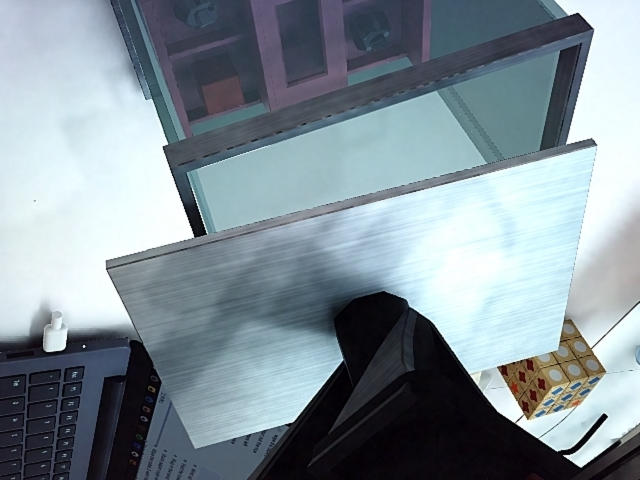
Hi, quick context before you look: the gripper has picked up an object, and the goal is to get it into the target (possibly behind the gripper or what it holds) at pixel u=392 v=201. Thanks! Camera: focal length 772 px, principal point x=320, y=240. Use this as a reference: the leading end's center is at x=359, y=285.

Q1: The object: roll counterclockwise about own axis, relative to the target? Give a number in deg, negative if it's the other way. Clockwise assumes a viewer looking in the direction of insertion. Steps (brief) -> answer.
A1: Across its leading end, its midline runs from x=180, y=332 to x=532, y=240
Matched to the target, that would run from x=179, y=331 to x=532, y=240
So it's rolled about 0°
So: 0
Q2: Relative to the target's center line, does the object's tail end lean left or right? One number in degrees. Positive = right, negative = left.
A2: -5
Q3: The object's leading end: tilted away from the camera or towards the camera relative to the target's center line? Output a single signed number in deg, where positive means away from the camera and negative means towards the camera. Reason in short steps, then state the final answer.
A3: If it were straight, the object would be seen about 59° from end-on
It's seen about 51° from end-on
Its tail end leans 59 - 51 = 8° towards the camera, so its leading end points away from the camera
So: 8
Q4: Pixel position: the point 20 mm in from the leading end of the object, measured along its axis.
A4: x=379, y=342
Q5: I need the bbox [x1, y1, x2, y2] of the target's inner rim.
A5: [188, 45, 580, 329]
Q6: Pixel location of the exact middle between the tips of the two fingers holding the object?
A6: x=383, y=338
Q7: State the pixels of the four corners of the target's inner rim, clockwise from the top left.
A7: x=188, y=172, x=580, y=45, x=538, y=221, x=239, y=329
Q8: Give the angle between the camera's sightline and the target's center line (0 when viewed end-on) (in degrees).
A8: 54°
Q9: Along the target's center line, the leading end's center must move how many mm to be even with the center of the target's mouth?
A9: 22.2 mm
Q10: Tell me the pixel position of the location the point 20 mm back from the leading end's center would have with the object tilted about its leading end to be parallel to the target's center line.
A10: x=388, y=344
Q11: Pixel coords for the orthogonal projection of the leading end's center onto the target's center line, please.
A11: x=425, y=257
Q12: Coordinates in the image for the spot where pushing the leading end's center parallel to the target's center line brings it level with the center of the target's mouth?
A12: x=330, y=227
